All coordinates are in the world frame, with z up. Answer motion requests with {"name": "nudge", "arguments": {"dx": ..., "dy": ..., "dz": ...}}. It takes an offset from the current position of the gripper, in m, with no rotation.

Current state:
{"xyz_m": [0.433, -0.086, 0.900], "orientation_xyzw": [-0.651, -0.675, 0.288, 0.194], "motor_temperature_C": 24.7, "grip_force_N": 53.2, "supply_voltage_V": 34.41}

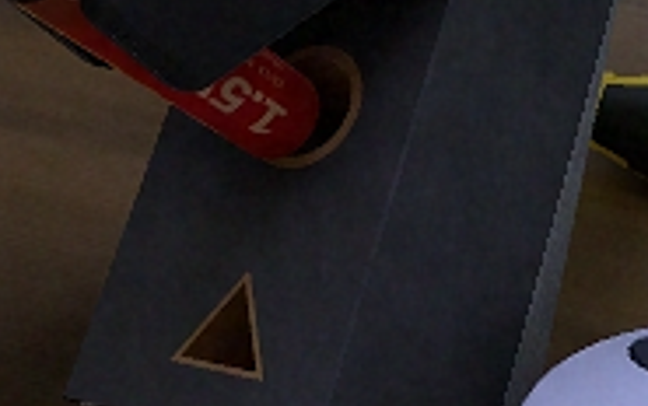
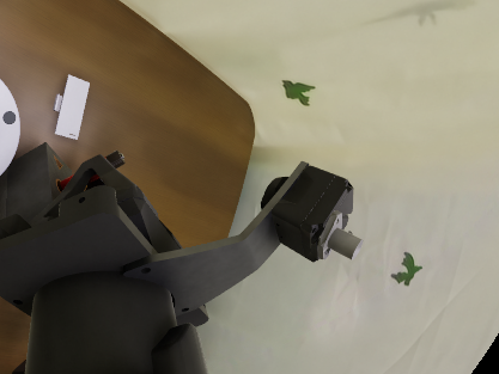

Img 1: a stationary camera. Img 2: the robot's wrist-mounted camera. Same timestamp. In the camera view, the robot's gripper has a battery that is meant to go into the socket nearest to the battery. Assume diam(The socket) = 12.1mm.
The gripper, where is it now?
[0.433, -0.086, 0.900]
